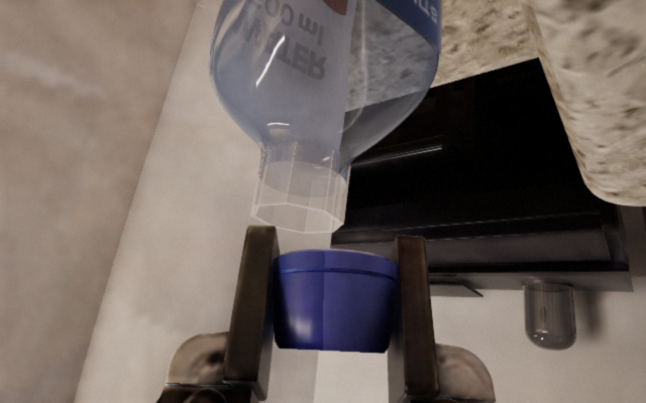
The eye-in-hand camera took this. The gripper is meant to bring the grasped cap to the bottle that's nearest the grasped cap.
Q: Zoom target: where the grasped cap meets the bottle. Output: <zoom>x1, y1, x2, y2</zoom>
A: <zoom>170, 103, 470, 403</zoom>
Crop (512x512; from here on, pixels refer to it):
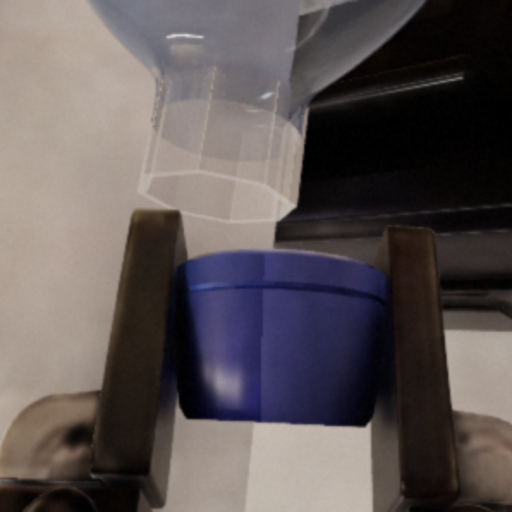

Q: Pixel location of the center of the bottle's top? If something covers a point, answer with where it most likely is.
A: [216, 199]

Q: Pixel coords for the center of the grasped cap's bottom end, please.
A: [280, 271]

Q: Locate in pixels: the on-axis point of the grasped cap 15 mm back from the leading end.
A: [277, 374]

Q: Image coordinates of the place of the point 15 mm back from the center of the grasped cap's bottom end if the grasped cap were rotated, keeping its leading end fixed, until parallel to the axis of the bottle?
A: [268, 374]

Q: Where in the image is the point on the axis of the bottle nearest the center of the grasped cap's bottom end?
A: [205, 266]

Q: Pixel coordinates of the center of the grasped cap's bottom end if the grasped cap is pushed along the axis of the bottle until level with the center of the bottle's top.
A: [289, 202]

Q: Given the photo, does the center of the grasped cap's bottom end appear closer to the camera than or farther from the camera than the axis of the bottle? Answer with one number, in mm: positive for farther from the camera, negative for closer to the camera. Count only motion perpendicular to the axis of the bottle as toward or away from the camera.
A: -3.5

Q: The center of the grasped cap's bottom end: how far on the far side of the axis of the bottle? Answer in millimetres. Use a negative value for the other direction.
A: -3.5

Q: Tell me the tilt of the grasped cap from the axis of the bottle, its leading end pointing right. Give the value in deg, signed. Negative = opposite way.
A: -5
